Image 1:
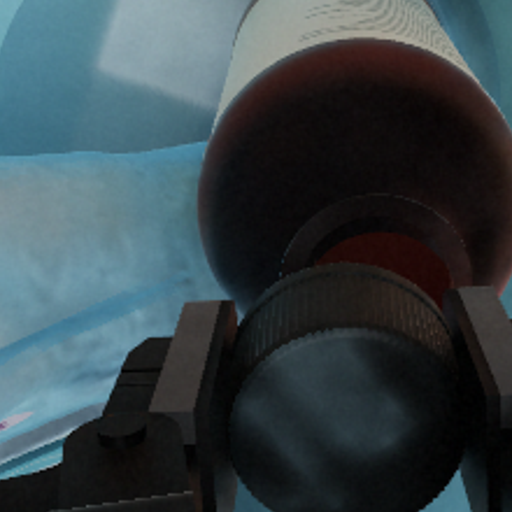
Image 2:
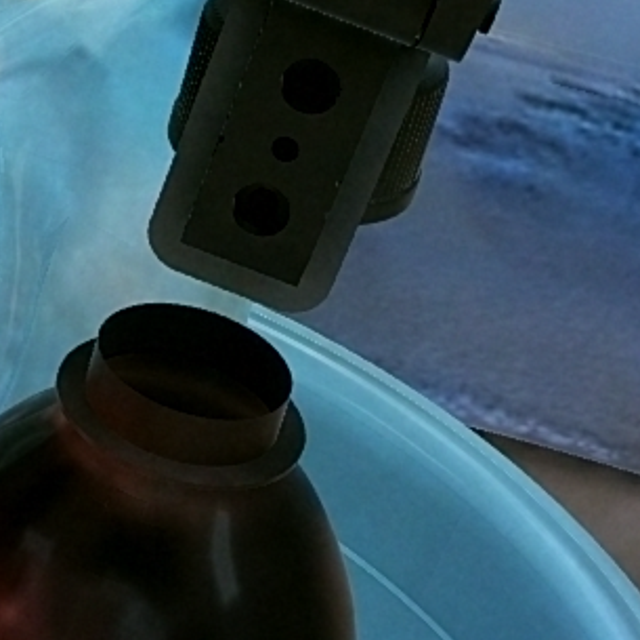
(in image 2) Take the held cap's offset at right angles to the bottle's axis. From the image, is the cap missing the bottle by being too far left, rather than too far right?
No
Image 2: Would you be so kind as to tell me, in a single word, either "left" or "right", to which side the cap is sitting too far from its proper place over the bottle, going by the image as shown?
right
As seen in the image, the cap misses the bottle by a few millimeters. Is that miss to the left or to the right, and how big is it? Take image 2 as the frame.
To the right, 4.0 mm
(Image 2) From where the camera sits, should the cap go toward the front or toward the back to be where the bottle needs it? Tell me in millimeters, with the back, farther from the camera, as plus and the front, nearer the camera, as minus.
-6.5 mm
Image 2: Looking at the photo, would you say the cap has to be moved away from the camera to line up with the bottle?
No
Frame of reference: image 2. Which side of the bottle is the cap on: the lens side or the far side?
the far side
